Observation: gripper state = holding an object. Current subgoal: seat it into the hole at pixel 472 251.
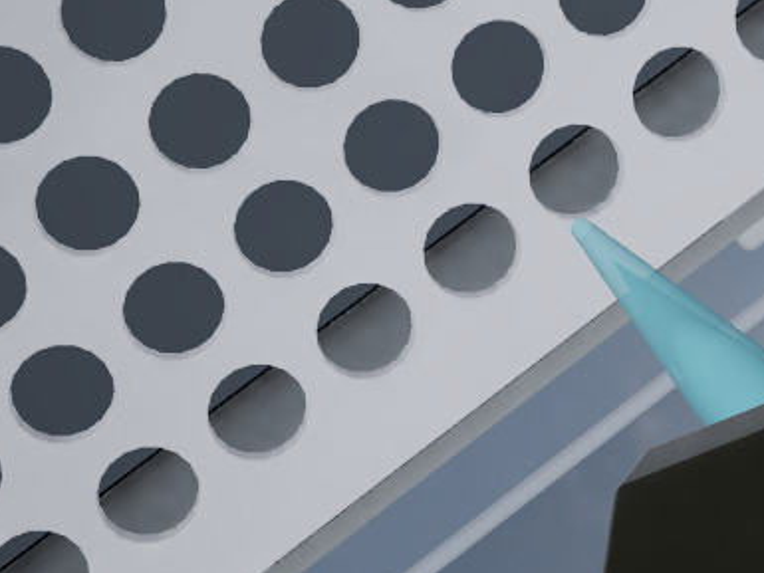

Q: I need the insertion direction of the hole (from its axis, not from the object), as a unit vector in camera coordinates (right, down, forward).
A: [-0.28, -0.16, 0.95]
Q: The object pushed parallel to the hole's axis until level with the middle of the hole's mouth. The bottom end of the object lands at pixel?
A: (554, 201)
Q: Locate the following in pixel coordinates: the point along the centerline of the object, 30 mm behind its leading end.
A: (728, 377)
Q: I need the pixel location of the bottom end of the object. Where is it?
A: (580, 227)
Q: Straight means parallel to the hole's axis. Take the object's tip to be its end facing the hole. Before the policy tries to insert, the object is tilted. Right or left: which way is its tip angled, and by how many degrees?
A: Left, 7 degrees
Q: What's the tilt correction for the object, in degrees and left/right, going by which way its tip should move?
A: 7° right
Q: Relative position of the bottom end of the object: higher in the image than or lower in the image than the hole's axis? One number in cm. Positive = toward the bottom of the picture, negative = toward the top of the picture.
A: -0.37
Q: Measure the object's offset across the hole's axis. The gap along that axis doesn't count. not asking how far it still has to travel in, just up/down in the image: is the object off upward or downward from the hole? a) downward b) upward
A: b
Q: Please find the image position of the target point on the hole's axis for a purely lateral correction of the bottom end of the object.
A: (493, 280)
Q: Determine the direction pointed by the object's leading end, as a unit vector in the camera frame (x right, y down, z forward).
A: [-0.40, -0.28, 0.87]
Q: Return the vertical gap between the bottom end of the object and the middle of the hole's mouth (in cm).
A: 1.06 cm
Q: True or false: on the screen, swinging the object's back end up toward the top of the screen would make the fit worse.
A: False
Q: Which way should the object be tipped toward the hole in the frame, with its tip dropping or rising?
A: dropping
